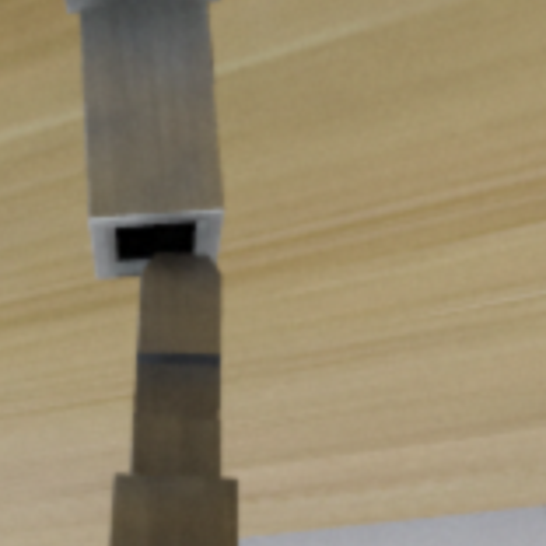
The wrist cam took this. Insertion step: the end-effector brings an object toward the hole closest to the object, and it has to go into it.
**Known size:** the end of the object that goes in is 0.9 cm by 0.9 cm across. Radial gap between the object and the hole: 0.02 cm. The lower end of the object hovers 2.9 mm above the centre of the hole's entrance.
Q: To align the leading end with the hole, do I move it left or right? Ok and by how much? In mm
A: left, 2.7 mm
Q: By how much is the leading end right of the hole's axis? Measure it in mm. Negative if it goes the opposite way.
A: 2.7
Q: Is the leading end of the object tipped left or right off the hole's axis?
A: right
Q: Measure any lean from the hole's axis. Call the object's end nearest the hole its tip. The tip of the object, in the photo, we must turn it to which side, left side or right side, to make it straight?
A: left
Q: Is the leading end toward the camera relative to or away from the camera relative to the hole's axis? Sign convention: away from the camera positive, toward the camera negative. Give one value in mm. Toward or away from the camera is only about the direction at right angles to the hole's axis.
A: 0.3
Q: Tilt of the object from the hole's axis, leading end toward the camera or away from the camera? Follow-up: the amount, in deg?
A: away, 15°
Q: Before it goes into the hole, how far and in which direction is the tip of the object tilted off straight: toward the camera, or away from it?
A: 15° away from the camera
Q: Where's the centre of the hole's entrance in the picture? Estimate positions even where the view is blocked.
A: x=156, y=248
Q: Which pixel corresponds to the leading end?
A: x=180, y=270
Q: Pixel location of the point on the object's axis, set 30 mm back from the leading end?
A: x=173, y=499
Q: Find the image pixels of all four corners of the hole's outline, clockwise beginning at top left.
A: x=110, y=229, x=202, y=223, x=197, y=264, x=114, y=270
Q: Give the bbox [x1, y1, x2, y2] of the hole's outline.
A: [110, 223, 202, 270]
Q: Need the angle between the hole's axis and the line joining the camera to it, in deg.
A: 63°
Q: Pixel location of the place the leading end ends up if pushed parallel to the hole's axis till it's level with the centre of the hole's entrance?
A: x=178, y=247
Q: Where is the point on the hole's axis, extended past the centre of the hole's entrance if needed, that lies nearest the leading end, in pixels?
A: x=157, y=271
